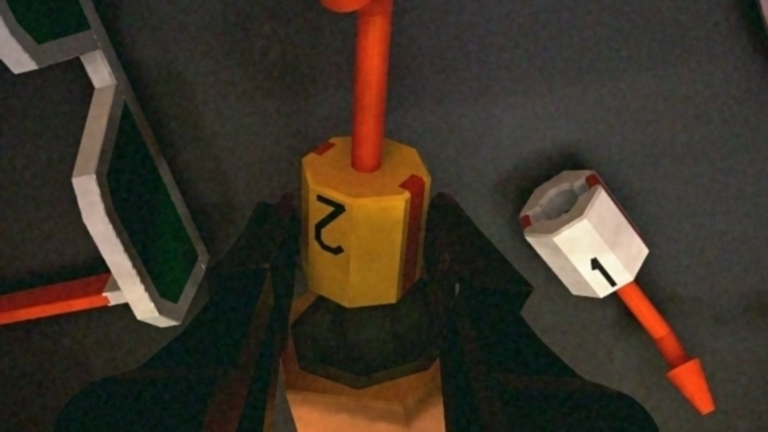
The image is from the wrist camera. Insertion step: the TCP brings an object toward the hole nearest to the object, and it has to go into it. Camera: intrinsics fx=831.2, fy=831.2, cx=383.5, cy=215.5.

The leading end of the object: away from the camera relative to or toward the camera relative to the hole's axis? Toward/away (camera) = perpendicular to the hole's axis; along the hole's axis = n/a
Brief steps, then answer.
Leading end at (360, 271), hole at (374, 324)
Gap along the axis ≈ 13.9 mm
Pushed straight in, it lands at (370, 319)
Its miss has a component of 5.7 px away from the camera
Scale that way ≈ 2.92 px/mm
Offset = 5.7 / 2.92 = 2.0 mm
Answer: away

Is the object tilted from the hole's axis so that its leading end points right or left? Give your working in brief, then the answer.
Leading end at (360, 271)
50 mm back along its center line: (372, 56)
If it were straight, that would be at (312, 55)
The difference has a component of 57.4 px right
At about 5.51 px/mm, that's 57.4 / 5.51 = 10.4 mm
Its rear end leans asin(10.4 / 50) = 12° that way, so its leading end points left
Answer: left

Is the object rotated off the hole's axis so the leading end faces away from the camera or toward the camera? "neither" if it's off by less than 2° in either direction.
away

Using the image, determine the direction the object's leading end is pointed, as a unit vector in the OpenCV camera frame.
[-0.06, 0.81, 0.58]

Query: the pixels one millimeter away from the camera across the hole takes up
2.9
